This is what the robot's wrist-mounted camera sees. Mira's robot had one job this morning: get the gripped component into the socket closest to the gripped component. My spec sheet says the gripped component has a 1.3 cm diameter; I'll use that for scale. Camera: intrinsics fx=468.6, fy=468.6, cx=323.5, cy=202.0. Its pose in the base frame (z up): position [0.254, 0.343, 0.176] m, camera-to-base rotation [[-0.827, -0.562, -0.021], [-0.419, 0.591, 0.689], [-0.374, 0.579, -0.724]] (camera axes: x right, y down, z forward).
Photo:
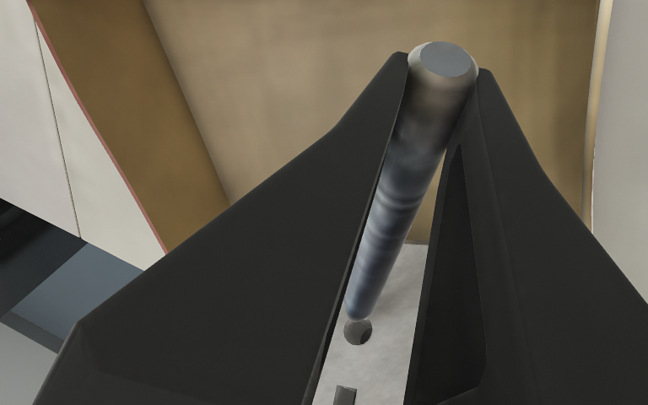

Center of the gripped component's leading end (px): (354, 315)
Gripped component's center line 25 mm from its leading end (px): (361, 296)
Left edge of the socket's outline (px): (343, 331)
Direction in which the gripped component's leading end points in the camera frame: [-0.05, 0.52, 0.86]
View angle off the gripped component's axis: 19°
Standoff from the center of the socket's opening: 9 mm
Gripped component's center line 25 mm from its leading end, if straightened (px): (334, 298)
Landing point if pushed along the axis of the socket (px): (361, 320)

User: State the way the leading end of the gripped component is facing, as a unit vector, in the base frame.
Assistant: [-0.26, 0.92, -0.30]

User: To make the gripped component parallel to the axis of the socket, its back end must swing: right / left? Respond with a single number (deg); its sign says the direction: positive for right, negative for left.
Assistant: -26

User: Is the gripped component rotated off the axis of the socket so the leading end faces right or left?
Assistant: Left

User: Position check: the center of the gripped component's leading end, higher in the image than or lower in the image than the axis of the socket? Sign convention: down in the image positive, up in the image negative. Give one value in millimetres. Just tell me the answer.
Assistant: -4

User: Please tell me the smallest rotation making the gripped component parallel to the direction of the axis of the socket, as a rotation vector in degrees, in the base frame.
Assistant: [-13, 4, 22]

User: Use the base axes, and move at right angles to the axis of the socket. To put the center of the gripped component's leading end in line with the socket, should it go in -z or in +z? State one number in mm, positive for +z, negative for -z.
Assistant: +4

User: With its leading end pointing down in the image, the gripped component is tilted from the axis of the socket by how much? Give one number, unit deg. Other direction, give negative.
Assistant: +1
